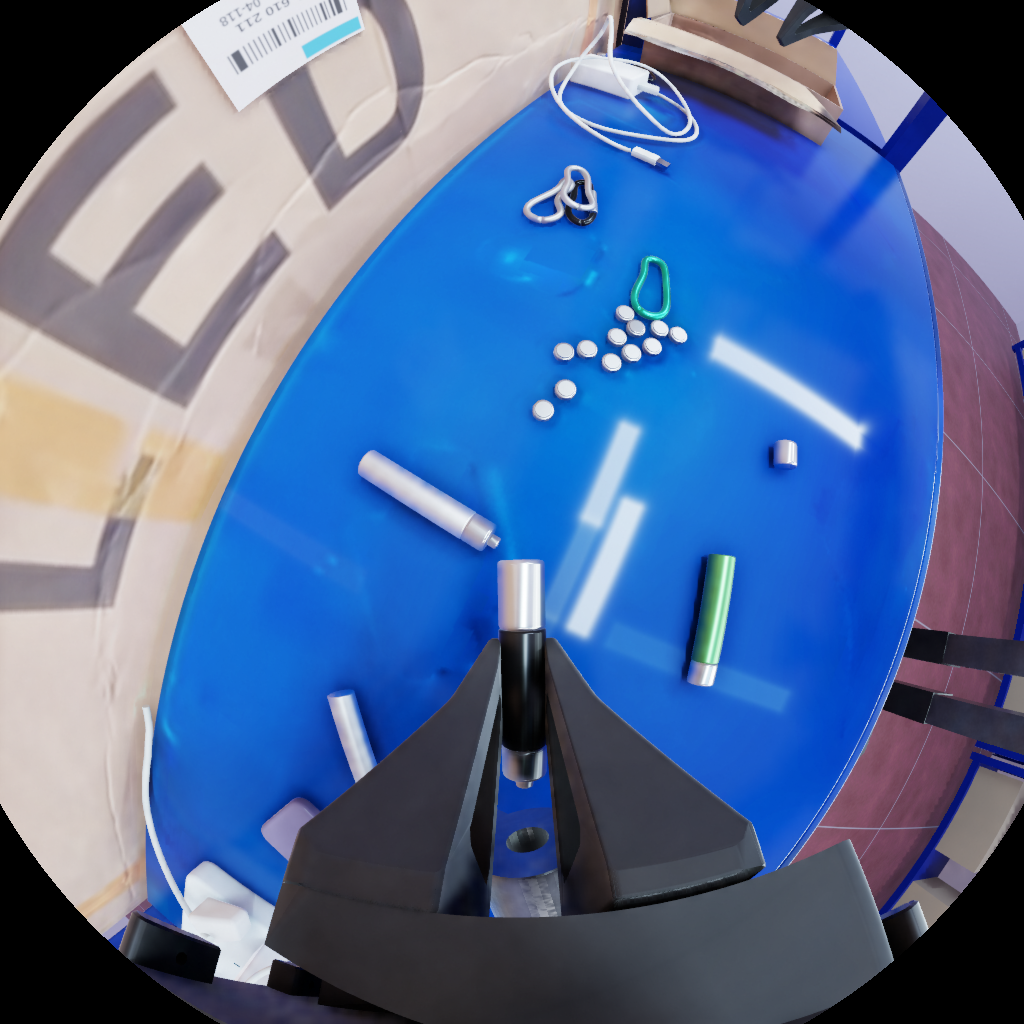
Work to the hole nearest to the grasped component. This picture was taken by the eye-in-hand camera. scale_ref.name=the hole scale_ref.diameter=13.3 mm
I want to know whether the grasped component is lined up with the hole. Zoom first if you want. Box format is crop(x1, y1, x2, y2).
crop(420, 650, 720, 950)
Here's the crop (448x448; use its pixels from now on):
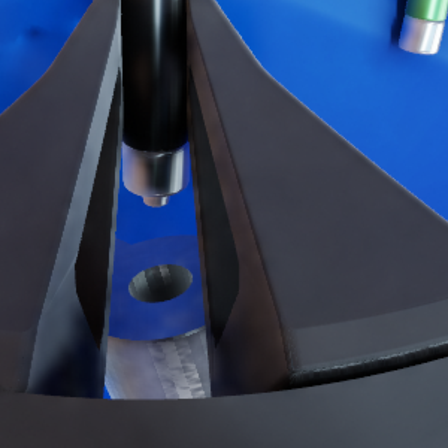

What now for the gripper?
Tilt the grasped component's back end 11.7° left, pivoting on its leading end. Shift the grasped component 3.7 mm left and 2.0 mm to the far side. Then guide it straight in.
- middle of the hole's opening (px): [160, 282]
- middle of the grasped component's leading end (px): [156, 201]
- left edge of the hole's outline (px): [128, 290]
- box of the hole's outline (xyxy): [128, 264, 192, 302]
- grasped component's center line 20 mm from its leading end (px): [155, 110]
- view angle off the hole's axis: 51.8°
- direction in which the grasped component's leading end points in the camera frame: [0.02, 0.99, -0.14]
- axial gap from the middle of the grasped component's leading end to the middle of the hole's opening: 22.1 mm
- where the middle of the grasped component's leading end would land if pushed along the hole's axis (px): [179, 283]
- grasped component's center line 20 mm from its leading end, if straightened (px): [132, 113]
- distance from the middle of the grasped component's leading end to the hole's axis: 4.2 mm
